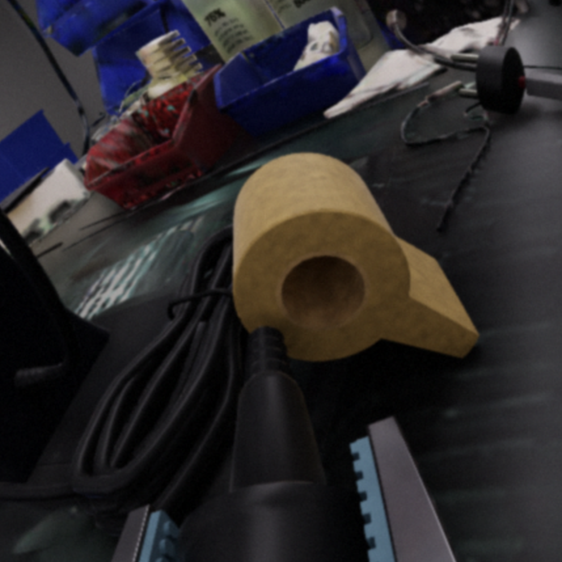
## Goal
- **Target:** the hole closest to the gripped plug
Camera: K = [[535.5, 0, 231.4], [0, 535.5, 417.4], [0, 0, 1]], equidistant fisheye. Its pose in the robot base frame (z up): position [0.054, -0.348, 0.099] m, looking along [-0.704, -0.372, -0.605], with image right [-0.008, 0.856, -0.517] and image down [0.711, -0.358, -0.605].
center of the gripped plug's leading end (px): [265, 332]
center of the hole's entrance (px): [323, 292]
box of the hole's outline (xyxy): [281, 255, 364, 327]
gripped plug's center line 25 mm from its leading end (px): [272, 415]
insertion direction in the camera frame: [0.01, -0.71, 0.70]
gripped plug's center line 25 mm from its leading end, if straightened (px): [270, 409]
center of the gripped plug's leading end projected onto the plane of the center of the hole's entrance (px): [264, 325]
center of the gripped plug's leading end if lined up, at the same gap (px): [324, 299]

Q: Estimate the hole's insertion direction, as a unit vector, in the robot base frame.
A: [-1.00, 0.00, 0.00]

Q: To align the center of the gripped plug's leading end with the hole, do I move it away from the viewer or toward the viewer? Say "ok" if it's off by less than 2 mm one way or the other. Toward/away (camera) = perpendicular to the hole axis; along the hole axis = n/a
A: toward

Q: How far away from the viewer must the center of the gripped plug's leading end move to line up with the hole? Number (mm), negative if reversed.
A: -6.7

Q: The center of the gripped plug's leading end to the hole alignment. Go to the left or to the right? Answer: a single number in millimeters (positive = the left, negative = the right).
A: -14.3

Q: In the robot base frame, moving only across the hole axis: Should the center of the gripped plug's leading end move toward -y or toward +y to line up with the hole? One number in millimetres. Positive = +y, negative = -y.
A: 15.8

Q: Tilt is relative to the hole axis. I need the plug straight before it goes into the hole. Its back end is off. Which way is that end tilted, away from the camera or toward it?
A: Away from the camera.

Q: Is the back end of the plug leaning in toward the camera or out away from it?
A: away

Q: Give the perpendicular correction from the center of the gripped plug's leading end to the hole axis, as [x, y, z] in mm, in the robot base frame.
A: [0.0, 15.8, 1.4]

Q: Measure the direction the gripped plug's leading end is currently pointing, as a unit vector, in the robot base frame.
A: [-1.00, 0.02, 0.07]
